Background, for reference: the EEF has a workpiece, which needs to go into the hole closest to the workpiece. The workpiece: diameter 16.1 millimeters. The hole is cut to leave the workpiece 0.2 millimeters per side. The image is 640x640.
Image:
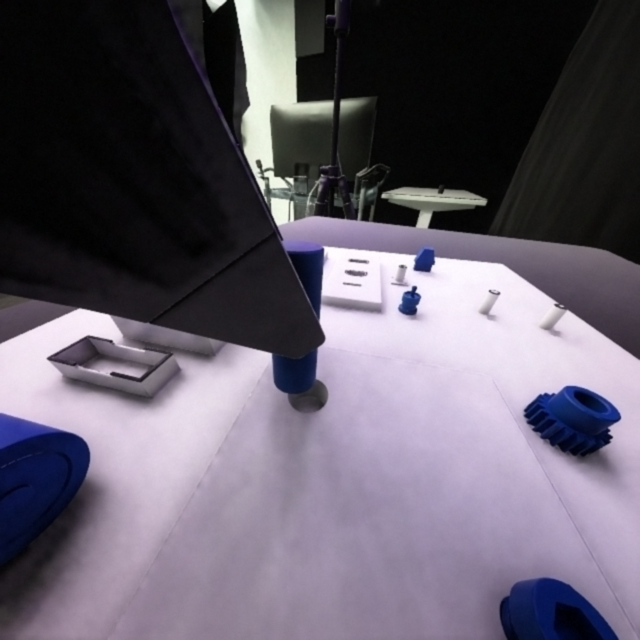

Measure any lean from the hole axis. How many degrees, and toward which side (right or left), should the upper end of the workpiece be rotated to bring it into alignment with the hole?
2° to the left
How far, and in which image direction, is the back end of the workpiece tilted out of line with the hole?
2° to the right
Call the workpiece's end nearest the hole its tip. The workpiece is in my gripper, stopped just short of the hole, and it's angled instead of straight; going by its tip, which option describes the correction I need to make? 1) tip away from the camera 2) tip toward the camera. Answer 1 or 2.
1
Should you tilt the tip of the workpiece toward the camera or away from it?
away
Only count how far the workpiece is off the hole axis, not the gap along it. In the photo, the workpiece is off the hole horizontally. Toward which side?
The left side
